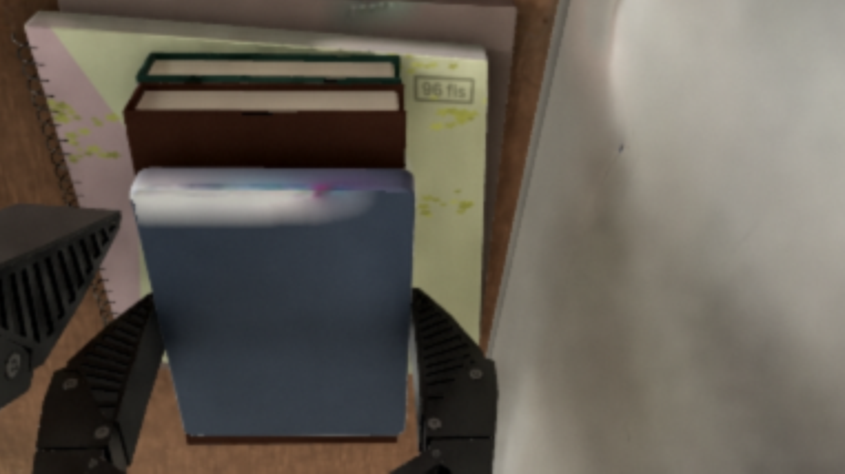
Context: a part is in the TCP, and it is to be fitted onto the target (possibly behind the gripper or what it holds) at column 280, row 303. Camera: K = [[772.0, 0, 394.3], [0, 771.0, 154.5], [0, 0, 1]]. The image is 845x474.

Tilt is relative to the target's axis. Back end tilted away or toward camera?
away
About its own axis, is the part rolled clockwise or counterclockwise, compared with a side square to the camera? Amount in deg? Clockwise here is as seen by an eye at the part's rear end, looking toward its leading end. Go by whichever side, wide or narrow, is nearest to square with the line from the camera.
Counterclockwise, 9°
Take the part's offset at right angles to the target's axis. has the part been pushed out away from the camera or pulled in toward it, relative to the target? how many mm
pulled in toward the camera, 7 mm
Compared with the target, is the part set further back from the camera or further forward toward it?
Further forward
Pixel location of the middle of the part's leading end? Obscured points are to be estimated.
[288, 306]
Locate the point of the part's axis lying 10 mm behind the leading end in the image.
[285, 323]
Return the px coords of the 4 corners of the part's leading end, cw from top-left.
[135, 165], [415, 167], [404, 413], [189, 414]
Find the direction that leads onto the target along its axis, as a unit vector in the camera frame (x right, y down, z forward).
[-0.02, -0.53, 0.85]
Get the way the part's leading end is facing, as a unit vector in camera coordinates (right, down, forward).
[-0.02, -0.58, 0.81]
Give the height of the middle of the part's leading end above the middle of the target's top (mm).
9 mm
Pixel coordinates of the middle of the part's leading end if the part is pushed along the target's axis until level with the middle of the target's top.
[290, 291]
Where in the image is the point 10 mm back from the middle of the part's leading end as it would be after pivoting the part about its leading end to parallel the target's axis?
[285, 322]
